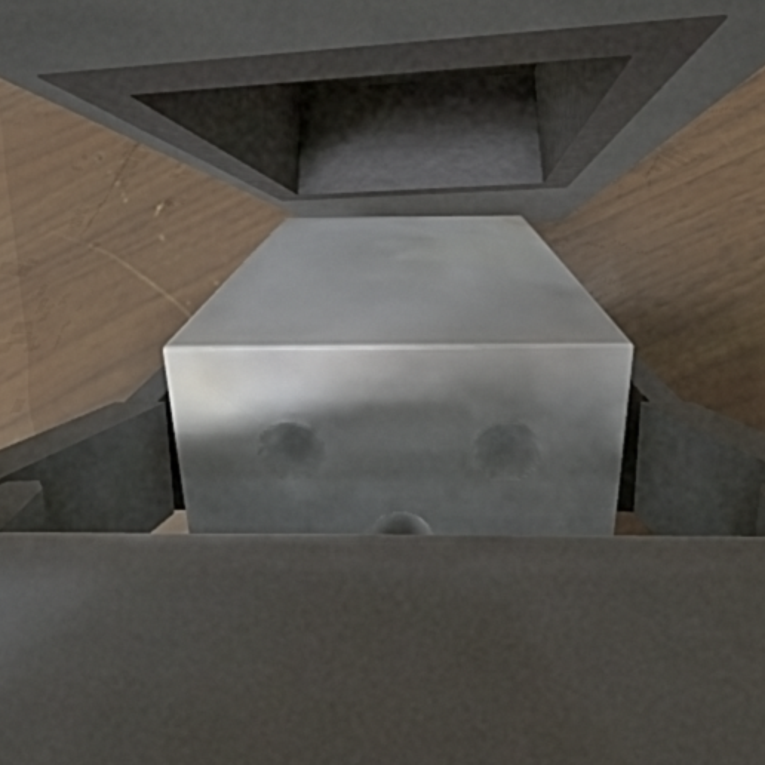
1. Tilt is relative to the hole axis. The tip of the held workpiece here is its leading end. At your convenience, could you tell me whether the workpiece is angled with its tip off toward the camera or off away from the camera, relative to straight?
Toward
